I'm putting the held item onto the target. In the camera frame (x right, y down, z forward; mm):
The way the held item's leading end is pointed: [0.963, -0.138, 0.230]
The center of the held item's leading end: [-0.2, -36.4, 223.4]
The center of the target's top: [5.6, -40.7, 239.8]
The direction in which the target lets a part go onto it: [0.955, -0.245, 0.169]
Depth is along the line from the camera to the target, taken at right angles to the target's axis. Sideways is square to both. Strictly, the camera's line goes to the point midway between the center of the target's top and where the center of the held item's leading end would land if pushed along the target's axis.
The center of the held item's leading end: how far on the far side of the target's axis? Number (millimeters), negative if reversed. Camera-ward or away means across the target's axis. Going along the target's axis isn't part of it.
-15

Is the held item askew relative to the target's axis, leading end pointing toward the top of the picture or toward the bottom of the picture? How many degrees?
down, 6.6°

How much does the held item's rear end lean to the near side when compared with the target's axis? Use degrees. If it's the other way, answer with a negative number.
2.7
